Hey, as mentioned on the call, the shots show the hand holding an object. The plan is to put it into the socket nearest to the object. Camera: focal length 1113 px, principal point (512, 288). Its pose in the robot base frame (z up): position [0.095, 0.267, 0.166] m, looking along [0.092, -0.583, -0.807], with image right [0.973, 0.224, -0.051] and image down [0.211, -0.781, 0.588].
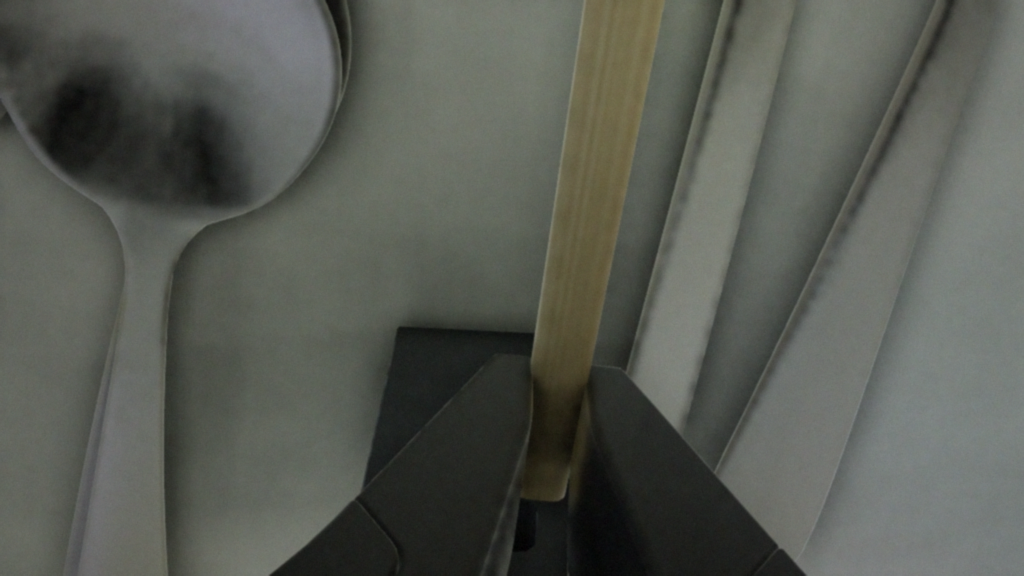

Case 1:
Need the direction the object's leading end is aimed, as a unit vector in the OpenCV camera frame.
[-0.09, 0.73, 0.68]
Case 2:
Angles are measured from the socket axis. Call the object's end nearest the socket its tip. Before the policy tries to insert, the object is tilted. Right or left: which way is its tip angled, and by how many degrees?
Left, 4 degrees
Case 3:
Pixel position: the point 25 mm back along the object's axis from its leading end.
(567, 324)
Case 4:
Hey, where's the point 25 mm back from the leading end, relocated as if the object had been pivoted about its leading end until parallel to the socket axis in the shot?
(548, 303)
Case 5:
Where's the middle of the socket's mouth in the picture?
(503, 524)
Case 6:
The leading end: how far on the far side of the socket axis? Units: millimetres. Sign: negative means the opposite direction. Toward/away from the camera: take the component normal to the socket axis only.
-0.2
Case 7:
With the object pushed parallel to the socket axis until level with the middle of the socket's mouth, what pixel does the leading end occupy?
(537, 527)
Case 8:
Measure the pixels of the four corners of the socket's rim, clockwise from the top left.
(471, 496), (538, 500), (536, 553), (465, 549)
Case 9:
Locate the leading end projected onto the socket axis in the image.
(504, 480)
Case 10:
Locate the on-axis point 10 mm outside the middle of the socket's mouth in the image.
(504, 462)
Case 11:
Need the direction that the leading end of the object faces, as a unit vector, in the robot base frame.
[0.13, -0.99, -0.11]
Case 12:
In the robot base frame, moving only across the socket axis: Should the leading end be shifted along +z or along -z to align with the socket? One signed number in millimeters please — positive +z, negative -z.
-0.2
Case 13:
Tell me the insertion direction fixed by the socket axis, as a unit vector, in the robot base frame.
[0.20, -0.98, 0.00]
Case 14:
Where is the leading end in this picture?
(539, 483)
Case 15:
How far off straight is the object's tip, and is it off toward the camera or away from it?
7°, away from the camera
